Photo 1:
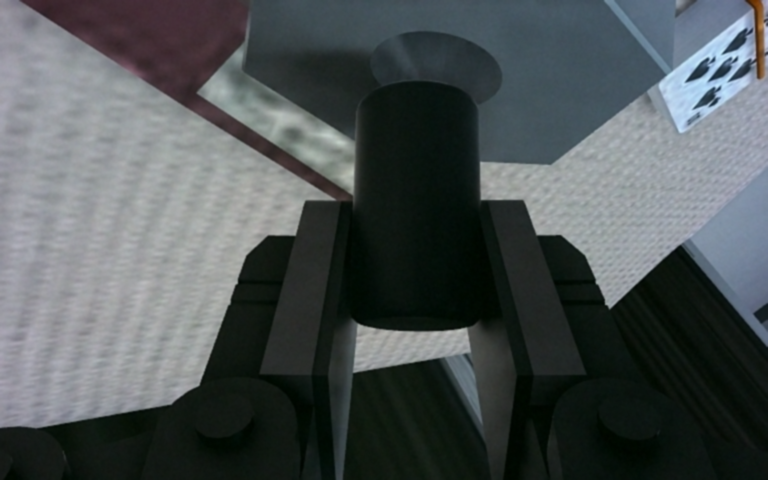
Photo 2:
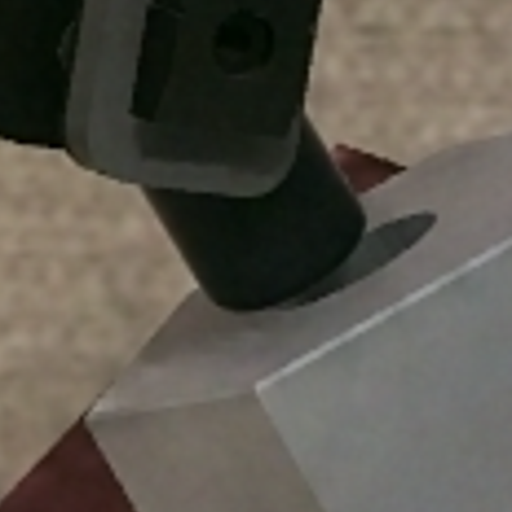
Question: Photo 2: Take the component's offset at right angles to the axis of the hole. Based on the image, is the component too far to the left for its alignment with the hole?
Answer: Yes
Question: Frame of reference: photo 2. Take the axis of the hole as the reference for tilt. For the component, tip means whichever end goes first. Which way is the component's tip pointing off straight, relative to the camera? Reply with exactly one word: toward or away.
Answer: away
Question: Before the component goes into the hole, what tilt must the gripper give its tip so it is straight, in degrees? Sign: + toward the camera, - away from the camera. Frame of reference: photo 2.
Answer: +10.0°
